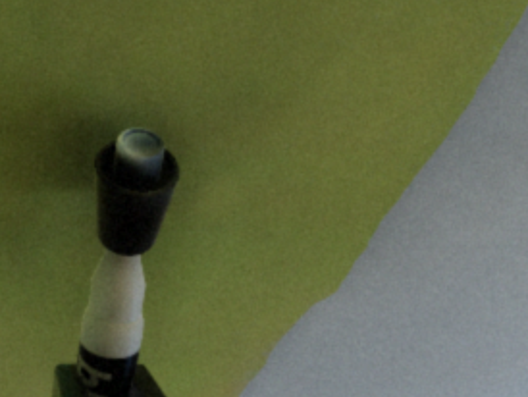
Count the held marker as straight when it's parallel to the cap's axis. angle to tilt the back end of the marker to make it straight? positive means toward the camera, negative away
-27.6°
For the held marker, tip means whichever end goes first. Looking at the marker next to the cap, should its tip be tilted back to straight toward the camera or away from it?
Its tip should be tilted back toward the camera.
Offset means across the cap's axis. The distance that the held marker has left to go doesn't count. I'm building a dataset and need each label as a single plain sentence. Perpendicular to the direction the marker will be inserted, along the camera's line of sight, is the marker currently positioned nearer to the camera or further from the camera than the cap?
It is positioned nearer to the camera.
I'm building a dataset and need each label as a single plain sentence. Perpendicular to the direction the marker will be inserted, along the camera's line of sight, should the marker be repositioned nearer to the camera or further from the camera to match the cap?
It should be repositioned further from the camera.
